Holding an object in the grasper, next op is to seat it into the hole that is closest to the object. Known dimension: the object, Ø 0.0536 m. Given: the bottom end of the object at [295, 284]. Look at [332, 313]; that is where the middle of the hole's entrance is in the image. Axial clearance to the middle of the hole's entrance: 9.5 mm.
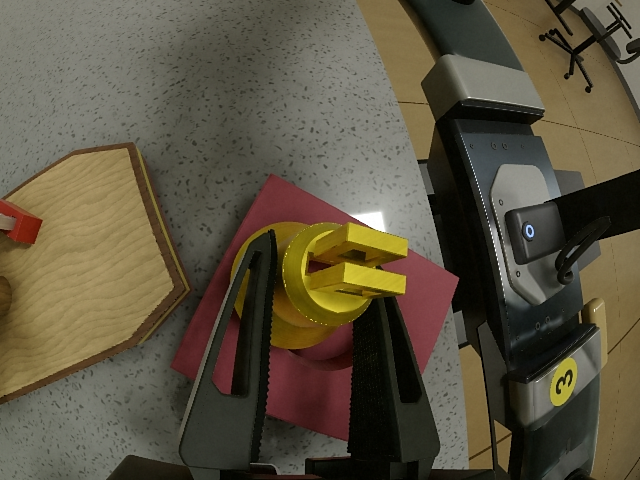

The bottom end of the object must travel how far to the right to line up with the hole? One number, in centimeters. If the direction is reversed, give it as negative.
1.9

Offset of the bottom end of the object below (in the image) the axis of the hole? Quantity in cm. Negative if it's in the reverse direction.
-1.3

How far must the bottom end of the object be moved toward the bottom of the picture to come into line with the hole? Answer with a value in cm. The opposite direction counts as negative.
1.3
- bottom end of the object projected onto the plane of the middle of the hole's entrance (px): [292, 284]

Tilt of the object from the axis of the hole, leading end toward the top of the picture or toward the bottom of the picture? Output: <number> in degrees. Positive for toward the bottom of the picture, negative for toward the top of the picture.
4

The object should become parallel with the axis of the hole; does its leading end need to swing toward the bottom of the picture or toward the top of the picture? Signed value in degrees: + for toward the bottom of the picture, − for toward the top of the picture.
-4
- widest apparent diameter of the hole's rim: 118 px
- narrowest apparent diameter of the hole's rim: 114 px
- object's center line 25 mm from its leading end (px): [319, 277]
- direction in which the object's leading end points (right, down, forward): [-0.40, 0.23, 0.89]
